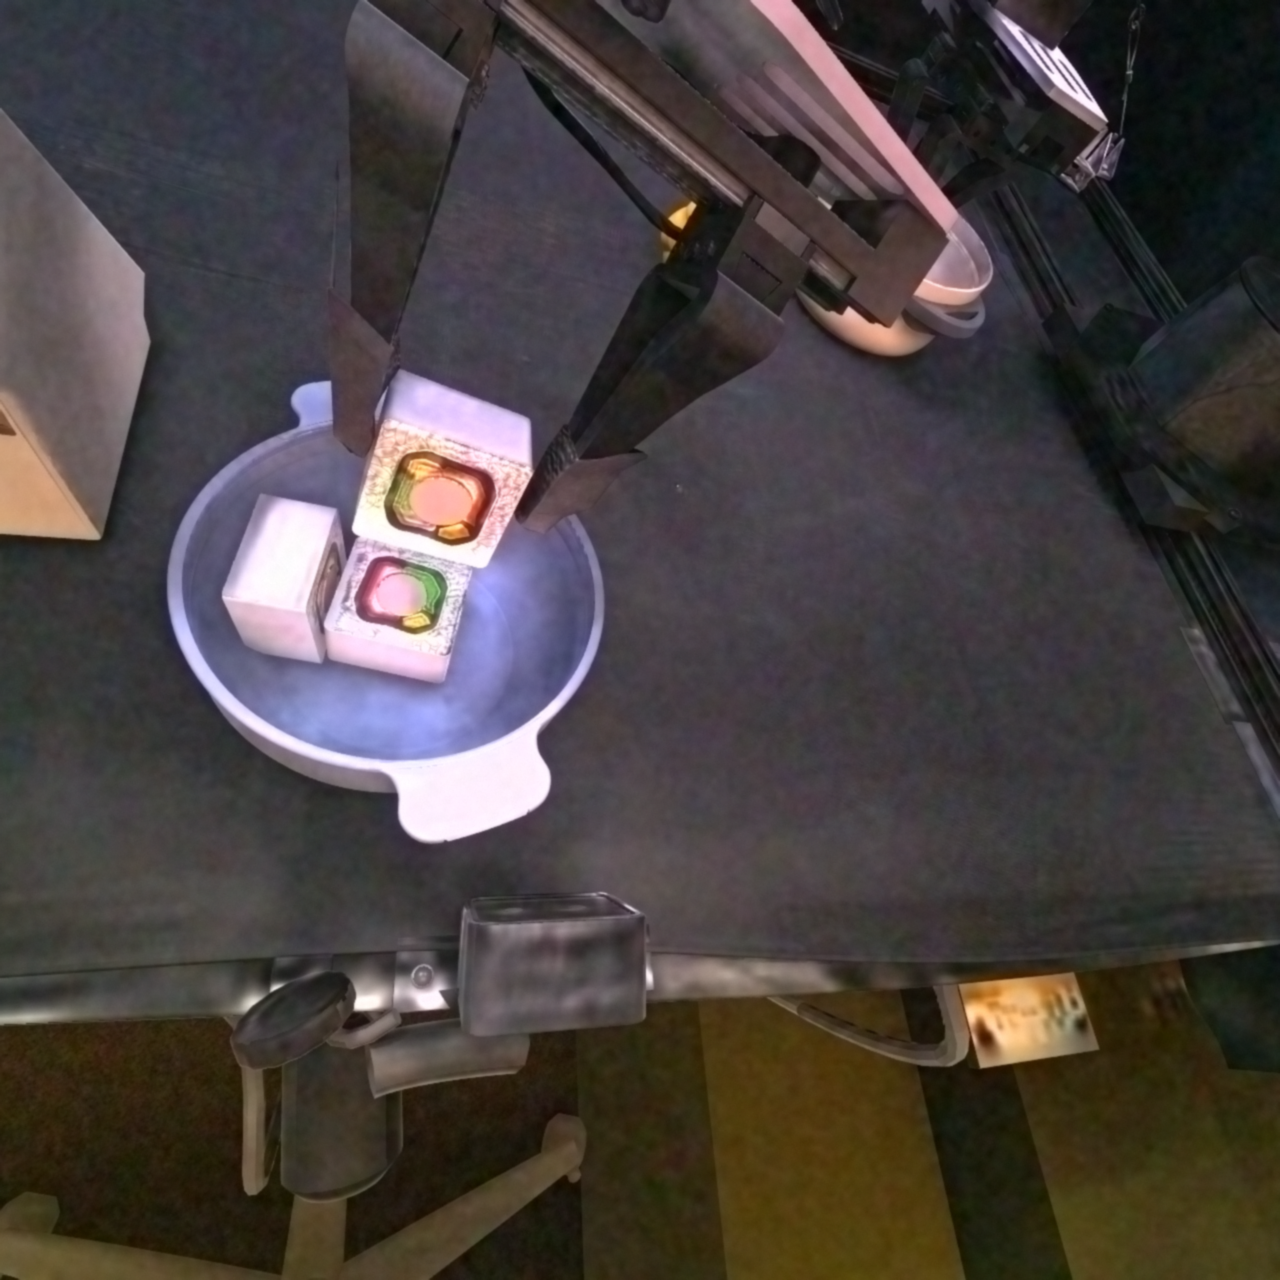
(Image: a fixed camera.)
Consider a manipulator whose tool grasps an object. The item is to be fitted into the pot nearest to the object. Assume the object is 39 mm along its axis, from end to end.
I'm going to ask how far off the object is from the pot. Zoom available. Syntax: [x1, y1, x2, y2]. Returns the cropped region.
[10, 200, 760, 950]
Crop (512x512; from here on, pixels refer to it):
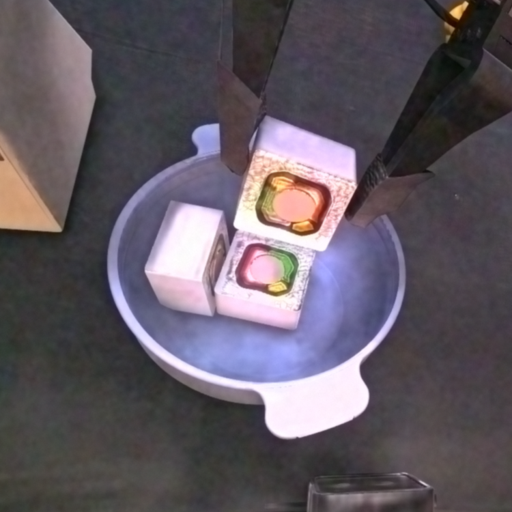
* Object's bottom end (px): [282, 222]
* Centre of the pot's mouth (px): [273, 254]
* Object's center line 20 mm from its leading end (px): [295, 187]
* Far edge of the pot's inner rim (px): [285, 155]
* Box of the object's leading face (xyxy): [232, 192, 324, 252]
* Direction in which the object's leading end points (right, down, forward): [-0.48, 0.59, 0.65]
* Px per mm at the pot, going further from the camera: 2.0
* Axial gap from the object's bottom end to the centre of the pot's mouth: 10 mm
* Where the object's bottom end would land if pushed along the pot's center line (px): [280, 236]
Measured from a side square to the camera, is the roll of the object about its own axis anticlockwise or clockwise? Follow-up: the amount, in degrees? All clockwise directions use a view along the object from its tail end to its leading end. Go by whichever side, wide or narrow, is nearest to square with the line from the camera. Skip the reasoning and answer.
Anticlockwise, 9.4 degrees
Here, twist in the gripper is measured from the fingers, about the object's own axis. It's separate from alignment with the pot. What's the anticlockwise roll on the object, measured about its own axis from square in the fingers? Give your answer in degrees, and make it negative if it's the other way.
4.8
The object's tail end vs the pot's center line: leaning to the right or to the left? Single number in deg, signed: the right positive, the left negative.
9.8
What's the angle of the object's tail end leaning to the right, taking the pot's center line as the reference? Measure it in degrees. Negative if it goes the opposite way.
9.8
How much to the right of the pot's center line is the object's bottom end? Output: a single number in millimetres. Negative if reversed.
2
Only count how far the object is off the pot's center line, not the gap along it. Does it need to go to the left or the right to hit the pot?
left
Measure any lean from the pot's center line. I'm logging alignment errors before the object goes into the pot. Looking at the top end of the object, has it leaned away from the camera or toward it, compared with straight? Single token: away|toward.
away
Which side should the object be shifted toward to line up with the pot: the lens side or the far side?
the lens side
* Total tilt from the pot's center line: 14.8 degrees
